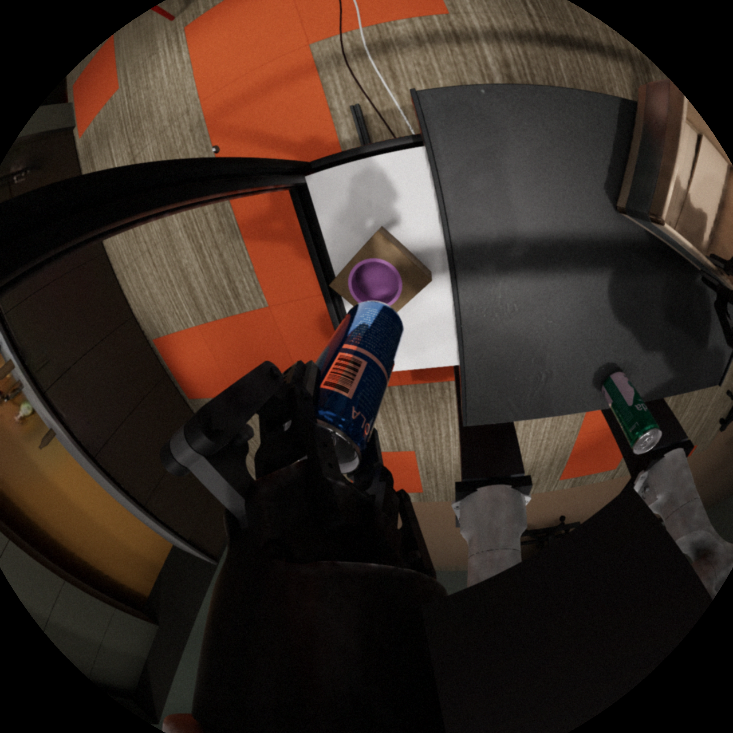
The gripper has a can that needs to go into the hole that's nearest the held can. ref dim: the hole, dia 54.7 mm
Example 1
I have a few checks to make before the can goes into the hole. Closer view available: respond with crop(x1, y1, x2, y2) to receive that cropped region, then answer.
crop(260, 210, 540, 490)
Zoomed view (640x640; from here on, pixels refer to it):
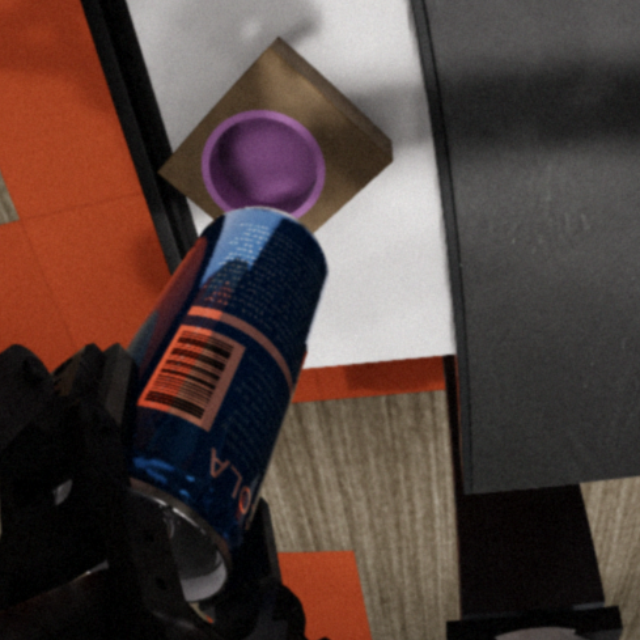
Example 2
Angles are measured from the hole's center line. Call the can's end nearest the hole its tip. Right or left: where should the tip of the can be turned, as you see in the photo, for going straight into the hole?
left
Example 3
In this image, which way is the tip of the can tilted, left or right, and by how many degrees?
Right, 4 degrees
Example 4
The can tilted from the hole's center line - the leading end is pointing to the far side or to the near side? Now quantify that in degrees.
6 deg to the near side
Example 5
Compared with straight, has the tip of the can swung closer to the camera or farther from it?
closer
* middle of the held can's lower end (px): [265, 259]
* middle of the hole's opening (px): [262, 169]
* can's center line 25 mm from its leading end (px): [248, 295]
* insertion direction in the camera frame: [0.18, -0.58, 0.79]
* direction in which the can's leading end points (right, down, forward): [0.27, -0.63, 0.73]
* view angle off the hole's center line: 22 deg
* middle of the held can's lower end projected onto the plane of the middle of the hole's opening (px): [292, 179]
